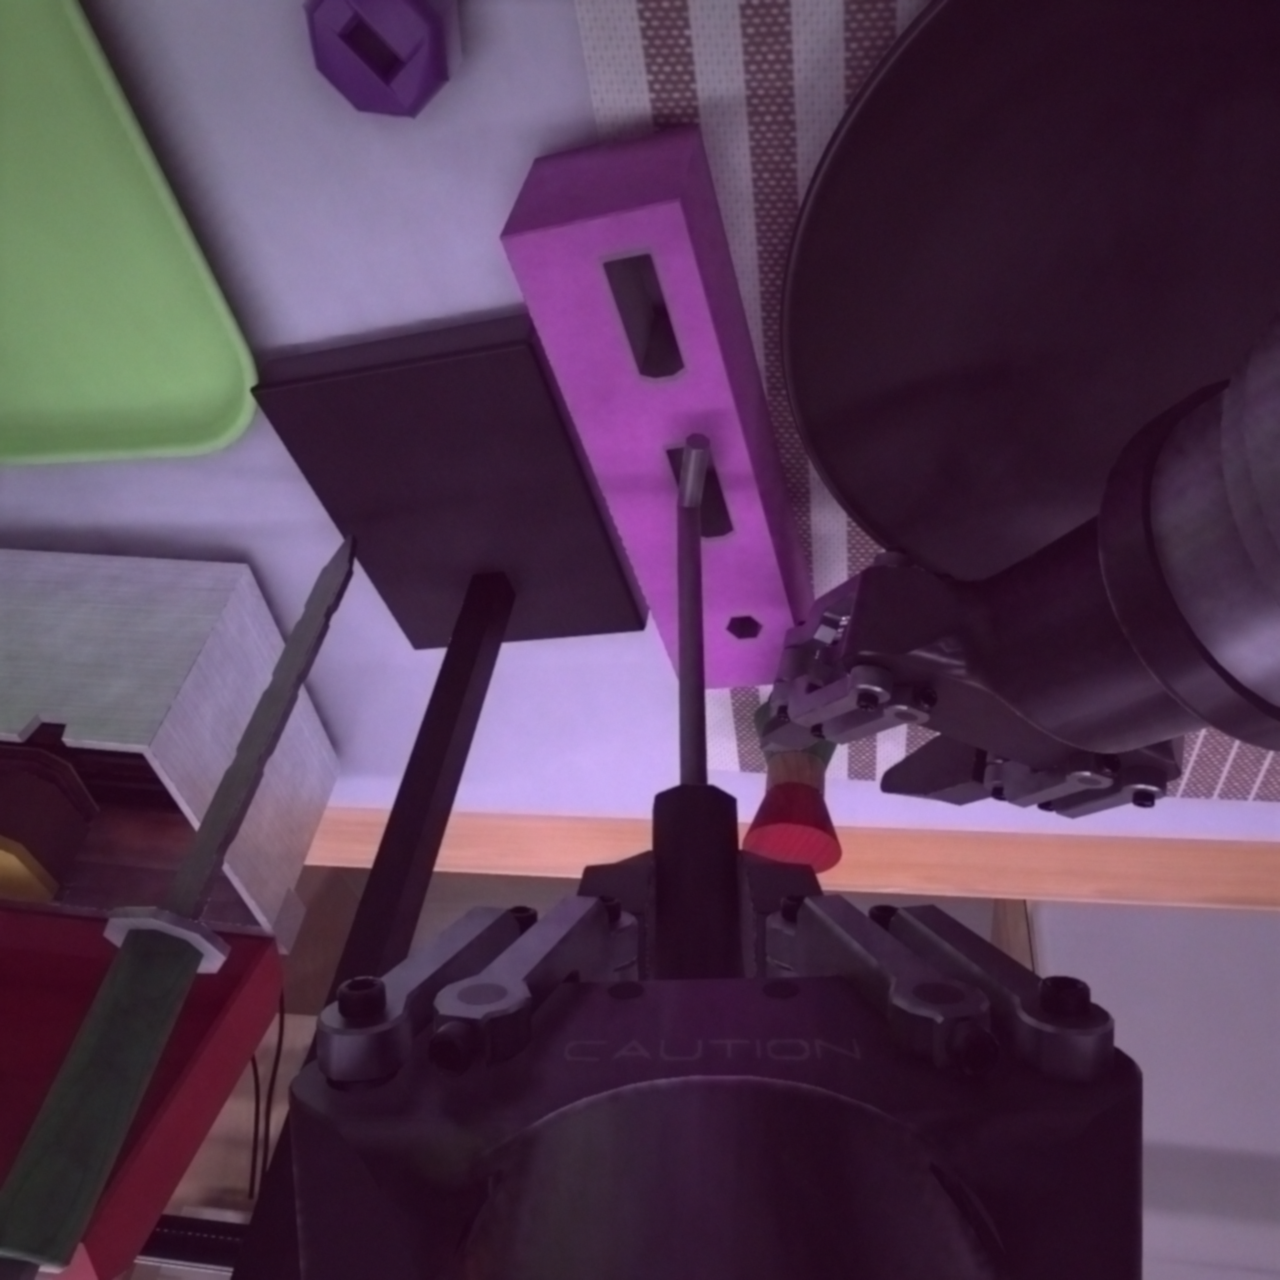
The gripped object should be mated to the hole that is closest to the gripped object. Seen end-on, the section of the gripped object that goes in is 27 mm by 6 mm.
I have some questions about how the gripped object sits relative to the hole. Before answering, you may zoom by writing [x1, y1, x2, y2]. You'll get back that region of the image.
[310, 260, 840, 790]
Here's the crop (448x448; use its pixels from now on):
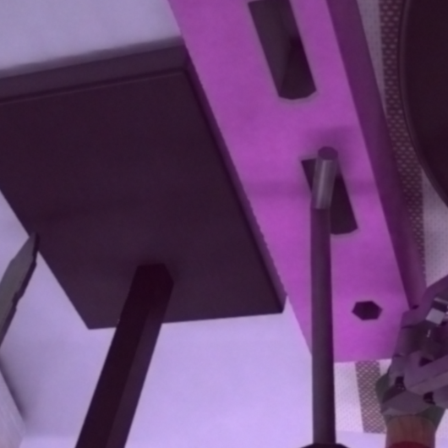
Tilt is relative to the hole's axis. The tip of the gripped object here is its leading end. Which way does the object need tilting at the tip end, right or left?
Right
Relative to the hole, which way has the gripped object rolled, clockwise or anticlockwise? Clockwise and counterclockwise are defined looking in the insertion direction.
clockwise
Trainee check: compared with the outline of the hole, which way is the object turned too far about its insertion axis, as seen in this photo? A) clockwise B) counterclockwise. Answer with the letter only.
A
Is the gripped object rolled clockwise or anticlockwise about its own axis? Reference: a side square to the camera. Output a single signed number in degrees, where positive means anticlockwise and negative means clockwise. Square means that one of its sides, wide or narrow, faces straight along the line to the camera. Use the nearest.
-7.0
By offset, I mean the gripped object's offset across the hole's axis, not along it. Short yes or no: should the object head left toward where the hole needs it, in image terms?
No
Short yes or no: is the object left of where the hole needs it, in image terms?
Yes
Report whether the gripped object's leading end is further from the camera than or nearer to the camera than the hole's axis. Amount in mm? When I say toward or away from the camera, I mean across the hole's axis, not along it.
nearer, 13 mm
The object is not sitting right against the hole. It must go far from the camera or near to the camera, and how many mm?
Far from the camera, by 13 mm.
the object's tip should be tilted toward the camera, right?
no
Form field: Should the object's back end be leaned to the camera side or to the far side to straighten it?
The back end should be leaned 5.6° to the camera side.
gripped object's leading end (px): (323, 177)
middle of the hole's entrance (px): (330, 197)
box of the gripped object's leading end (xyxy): [309, 145, 336, 207]
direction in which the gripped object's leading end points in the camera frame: [0.01, -0.82, 0.57]
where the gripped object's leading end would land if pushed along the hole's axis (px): (325, 165)
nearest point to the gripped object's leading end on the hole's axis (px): (328, 209)
